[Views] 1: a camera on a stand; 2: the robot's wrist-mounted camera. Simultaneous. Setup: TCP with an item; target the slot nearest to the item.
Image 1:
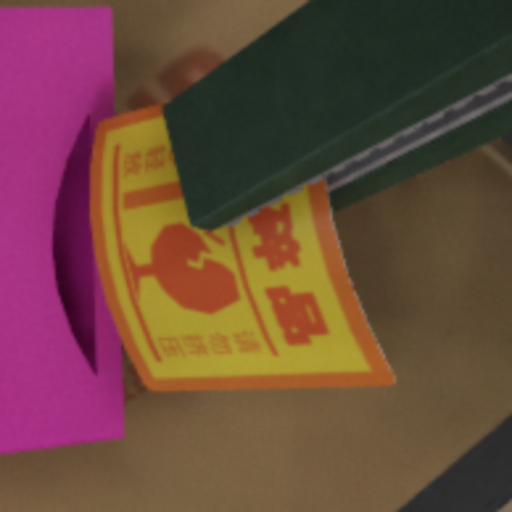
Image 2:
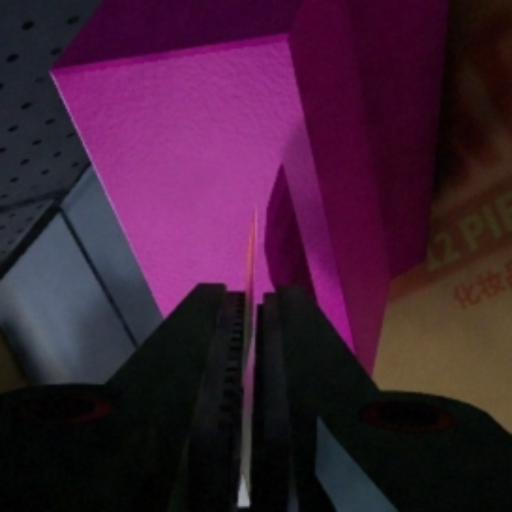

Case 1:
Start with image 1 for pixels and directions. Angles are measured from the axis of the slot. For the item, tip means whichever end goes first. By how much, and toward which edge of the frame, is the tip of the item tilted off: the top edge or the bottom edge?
17° toward the bottom edge

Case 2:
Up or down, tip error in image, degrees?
Down 17°

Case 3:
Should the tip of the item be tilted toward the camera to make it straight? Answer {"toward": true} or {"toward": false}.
{"toward": false}

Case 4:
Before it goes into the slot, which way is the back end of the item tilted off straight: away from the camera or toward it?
The back end is tilted 12° away from the camera.

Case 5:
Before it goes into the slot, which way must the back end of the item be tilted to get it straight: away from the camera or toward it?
The back end must be tilted 12° toward the camera.
